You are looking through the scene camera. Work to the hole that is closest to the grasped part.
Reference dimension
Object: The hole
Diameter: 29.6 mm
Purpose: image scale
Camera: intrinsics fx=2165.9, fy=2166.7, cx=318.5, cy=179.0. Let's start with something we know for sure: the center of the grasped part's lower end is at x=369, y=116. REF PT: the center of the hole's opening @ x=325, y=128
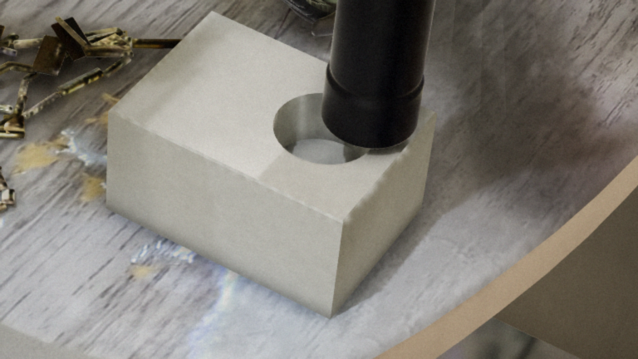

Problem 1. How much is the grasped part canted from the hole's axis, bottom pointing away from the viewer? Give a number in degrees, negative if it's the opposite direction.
-1

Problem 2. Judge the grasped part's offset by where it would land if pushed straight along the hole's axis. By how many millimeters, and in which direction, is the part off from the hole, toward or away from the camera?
4.0 mm away from the camera

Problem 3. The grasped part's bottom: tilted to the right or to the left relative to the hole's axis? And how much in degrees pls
0°

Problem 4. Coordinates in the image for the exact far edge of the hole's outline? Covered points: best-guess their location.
x=329, y=93

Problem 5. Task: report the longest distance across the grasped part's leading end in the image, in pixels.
97

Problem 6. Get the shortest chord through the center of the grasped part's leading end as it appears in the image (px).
65

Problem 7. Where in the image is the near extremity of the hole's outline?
x=320, y=164

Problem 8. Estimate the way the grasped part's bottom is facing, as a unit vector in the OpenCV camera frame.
[-0.09, 0.72, 0.69]

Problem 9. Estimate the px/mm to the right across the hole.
3.5

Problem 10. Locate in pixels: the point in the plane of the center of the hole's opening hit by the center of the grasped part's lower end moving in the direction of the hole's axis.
x=368, y=124

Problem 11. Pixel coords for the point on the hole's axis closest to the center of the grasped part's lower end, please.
x=325, y=120
